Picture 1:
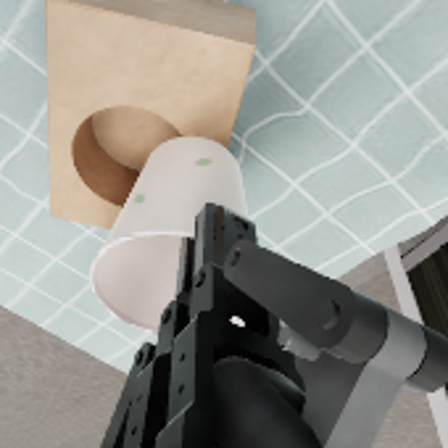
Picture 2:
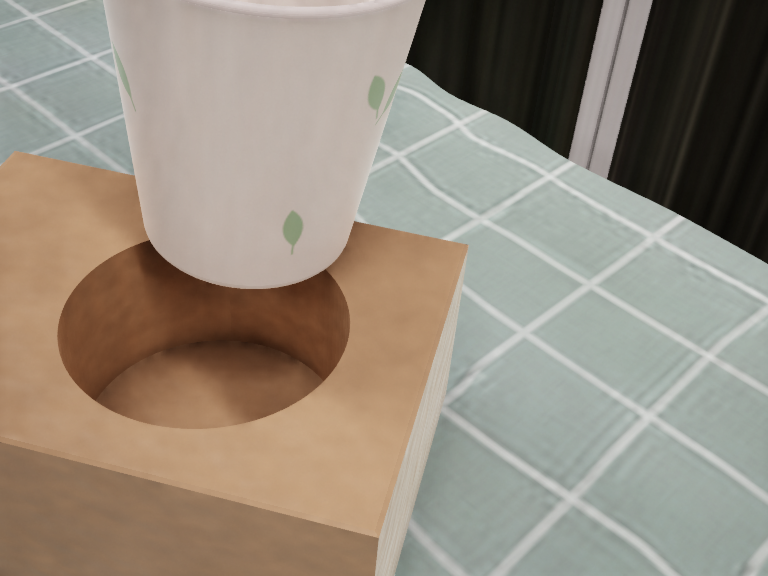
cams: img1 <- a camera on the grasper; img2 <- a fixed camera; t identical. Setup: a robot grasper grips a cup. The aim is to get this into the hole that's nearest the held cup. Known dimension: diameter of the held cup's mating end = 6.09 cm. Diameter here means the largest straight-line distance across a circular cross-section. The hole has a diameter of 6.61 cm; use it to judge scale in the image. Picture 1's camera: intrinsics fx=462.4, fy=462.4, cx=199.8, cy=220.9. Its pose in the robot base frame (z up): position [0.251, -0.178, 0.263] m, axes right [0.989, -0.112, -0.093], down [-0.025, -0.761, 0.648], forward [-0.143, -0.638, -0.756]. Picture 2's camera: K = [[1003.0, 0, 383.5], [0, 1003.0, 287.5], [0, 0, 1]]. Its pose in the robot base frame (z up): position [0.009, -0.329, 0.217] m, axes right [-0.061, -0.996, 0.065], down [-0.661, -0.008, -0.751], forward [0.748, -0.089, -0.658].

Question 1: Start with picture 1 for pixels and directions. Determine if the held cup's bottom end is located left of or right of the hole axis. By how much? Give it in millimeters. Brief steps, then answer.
Leading end at [193, 174], hole at [132, 162]
Gap along the axis ≈ 1.8 mm
Pushed straight in, it lands at [193, 172]
Its miss has a component of 62.1 px right
Scale that way ≈ 1.86 px/mm
Offset = 62.1 / 1.86 = 33.4 mm
So: right, 33.4 mm
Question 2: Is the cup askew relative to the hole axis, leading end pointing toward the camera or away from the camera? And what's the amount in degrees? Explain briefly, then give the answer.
If it were straight, the cup would be seen about 35° from end-on
It's seen about 40° from end-on
Its tail end leans 40 - 35 = 5° away from the camera, so its leading end points toward the camera
So: toward, 5 deg
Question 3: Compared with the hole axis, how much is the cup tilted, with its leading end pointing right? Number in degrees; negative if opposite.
-1
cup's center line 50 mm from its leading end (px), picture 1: [182, 243]
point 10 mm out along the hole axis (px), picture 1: [128, 173]
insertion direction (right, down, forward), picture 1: [0.09, -0.65, 0.76]
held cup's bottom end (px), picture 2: [247, 226]
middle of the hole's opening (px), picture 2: [206, 319]
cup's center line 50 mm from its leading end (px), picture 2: [260, 49]
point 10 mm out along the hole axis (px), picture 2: [204, 286]
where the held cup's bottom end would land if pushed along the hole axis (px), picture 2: [247, 231]
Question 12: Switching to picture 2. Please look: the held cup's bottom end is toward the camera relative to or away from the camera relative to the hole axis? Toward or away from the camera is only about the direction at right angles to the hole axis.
away
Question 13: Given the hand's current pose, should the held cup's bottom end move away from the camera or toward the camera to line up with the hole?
toward
